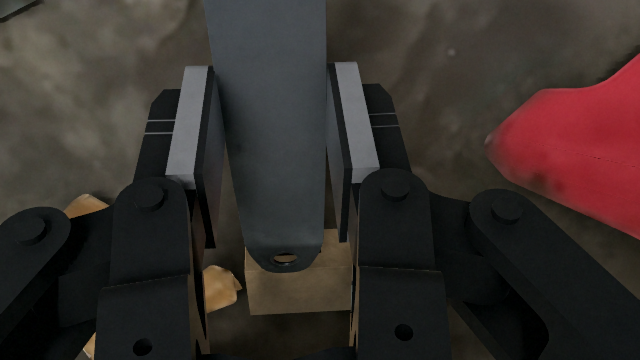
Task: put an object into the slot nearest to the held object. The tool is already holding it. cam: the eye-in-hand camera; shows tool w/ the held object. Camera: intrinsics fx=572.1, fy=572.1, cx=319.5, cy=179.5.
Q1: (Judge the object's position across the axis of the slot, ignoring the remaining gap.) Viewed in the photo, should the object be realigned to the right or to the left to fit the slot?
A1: Right
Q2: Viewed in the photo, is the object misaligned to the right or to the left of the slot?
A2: Left
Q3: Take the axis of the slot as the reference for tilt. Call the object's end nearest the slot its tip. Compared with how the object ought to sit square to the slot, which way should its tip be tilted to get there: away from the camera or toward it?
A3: Toward it
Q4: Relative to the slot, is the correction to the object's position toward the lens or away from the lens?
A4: Away from the lens
